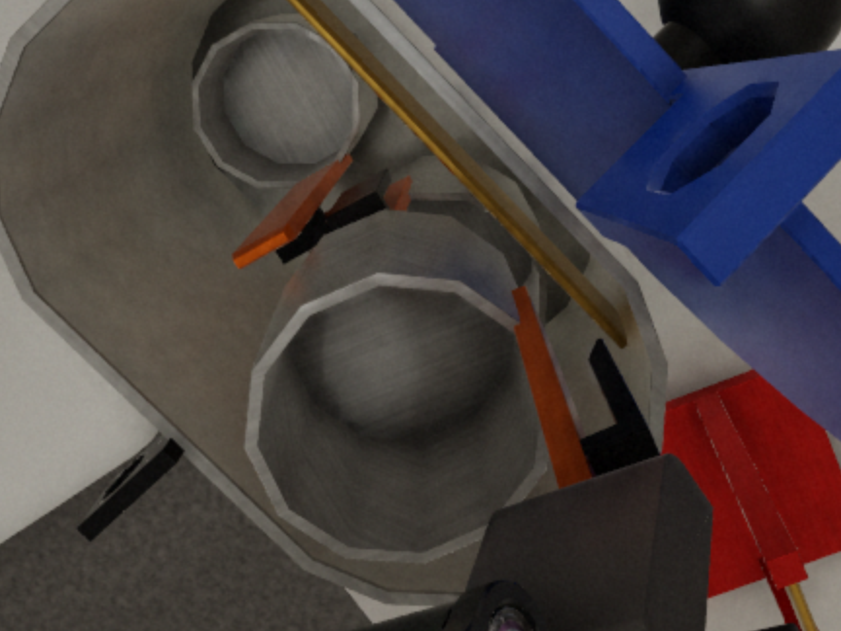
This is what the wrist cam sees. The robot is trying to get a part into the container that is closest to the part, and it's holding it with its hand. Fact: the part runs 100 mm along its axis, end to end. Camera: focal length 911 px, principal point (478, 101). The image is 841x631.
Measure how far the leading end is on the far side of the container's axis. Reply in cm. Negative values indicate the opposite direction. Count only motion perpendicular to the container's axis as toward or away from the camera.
-1.9

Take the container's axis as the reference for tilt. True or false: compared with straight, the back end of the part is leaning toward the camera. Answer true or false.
true

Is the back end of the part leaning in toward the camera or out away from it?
toward

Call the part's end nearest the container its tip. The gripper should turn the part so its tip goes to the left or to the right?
So the tip goes to the right.

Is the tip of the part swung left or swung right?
It's swung left.

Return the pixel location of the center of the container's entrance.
(437, 297)

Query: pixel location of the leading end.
(403, 329)

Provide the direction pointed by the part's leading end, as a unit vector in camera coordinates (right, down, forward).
[-0.07, -0.14, 0.99]

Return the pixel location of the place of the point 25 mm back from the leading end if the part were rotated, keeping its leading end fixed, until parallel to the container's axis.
(388, 390)

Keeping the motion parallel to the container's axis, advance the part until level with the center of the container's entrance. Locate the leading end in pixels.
(430, 224)
